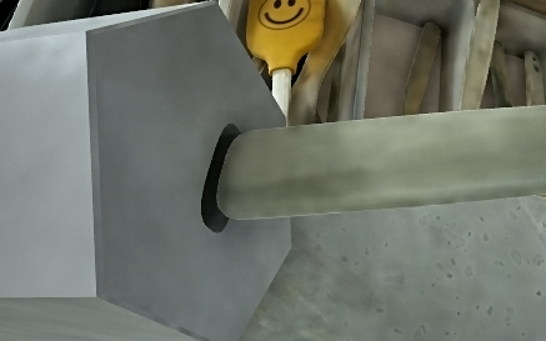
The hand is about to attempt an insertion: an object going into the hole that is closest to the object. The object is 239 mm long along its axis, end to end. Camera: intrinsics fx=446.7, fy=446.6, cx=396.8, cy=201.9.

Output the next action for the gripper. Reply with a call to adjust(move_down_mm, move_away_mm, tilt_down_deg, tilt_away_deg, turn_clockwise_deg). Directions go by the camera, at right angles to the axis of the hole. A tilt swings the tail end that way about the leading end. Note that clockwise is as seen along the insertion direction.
adjust(0.1, -0.4, 1, 0, 0)
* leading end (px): (227, 175)
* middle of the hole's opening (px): (225, 176)
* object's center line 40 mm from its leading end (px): (449, 155)
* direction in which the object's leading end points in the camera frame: [-0.98, 0.07, 0.18]
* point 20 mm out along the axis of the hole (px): (331, 169)

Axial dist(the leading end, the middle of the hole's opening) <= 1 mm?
yes
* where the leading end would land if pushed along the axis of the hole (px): (226, 175)
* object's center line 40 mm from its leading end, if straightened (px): (449, 161)
